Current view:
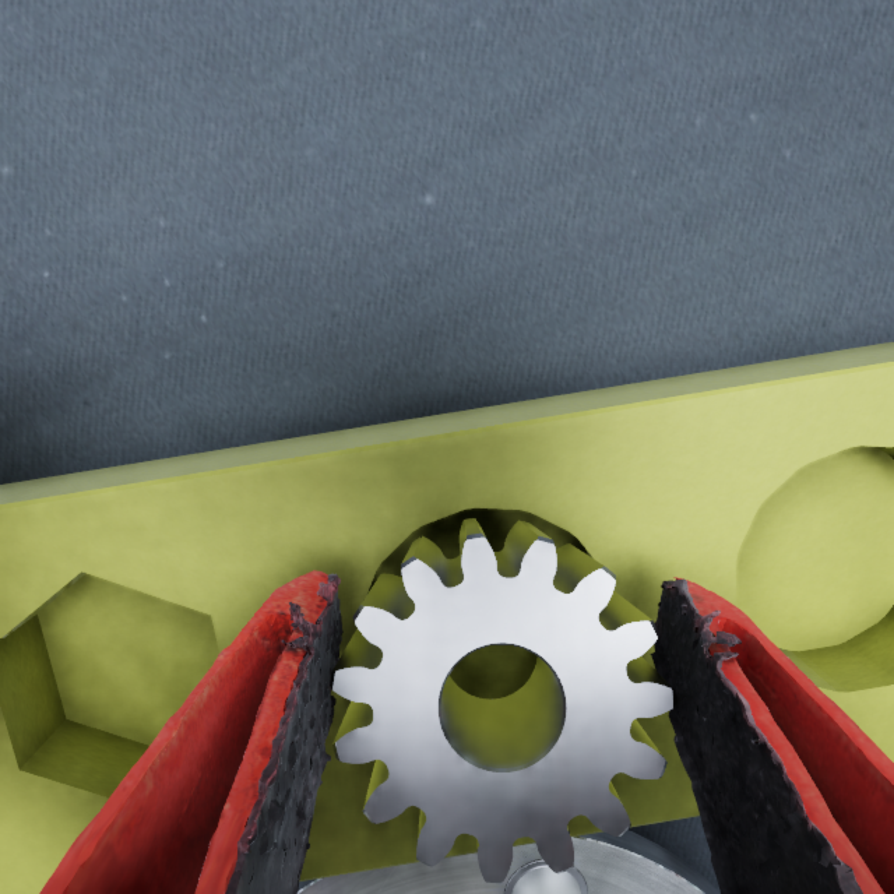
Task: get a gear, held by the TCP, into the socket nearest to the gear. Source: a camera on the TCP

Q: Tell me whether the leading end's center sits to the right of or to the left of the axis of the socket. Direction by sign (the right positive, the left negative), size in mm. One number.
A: 0
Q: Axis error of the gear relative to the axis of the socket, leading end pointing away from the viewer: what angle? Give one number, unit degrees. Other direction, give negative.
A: 11
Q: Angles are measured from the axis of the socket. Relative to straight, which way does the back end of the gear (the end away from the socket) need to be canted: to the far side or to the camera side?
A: Far side
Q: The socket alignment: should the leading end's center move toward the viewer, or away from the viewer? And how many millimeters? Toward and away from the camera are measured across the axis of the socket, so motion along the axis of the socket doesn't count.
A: 1 mm toward
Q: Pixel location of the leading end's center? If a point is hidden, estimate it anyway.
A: (490, 650)
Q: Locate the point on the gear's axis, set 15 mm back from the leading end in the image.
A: (496, 680)
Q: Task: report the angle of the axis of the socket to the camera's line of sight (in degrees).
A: 25
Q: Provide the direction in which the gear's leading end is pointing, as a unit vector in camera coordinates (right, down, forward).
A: [0.01, 0.03, 1.00]
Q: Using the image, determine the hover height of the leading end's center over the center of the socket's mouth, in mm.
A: 5
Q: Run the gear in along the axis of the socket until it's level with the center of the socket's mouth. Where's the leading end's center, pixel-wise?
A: (487, 636)
